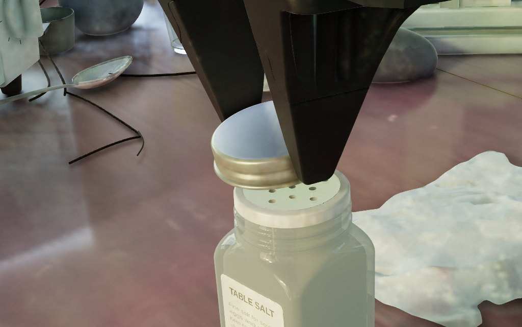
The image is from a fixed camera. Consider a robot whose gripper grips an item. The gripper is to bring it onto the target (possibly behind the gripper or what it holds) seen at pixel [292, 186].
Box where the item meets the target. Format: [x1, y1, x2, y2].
[140, 20, 390, 270]
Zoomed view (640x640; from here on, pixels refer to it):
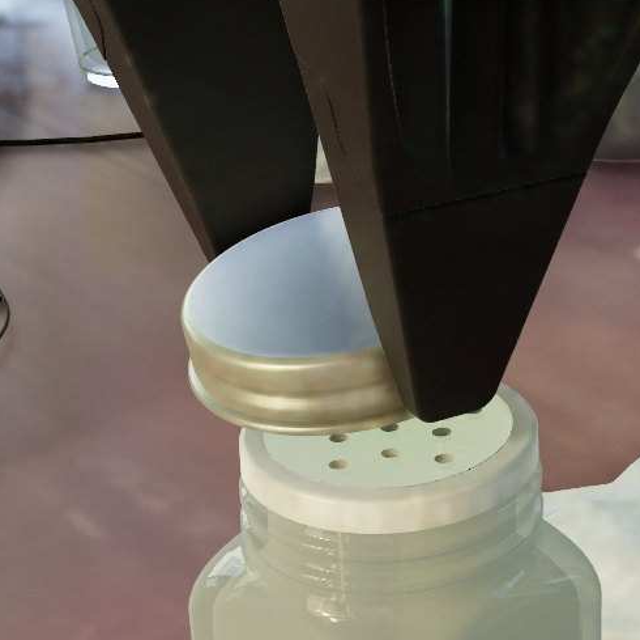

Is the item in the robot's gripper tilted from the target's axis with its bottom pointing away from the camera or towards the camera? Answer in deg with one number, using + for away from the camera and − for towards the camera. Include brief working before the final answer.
Bottom at (355, 345)
10 mm back along its center line: (341, 279)
If it were straight, that would be at (351, 276)
The difference has a component of 2.0 px towards the camera
At about 3.16 px/mm, that's 2.0 / 3.16 = 0.6 mm
Its tail end leans asin(0.6 / 10) = 3° that way, so its bottom points away from the camera
Answer: 3

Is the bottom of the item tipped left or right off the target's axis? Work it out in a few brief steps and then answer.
Bottom at (355, 345)
10 mm back along its center line: (341, 279)
If it were straight, that would be at (351, 276)
The difference has a component of 10.7 px left
At about 7.7 px/mm, that's 10.7 / 7.7 = 1.4 mm
Its tail end leans asin(1.4 / 10) = 8° that way, so its bottom points right
Answer: right

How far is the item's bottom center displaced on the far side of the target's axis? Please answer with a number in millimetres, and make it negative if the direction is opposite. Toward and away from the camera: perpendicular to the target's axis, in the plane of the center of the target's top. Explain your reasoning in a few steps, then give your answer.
Bottom at (355, 345), target at (389, 425)
Gap along the axis ≈ 9.2 mm
Pushed straight on, it lands at (359, 407)
Its miss has a component of 19.5 px away from the camera
Scale that way ≈ 3.51 px/mm
Offset = 19.5 / 3.51 = 5.6 mm
Answer: 5.6
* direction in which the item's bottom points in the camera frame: [0.20, 0.85, 0.49]
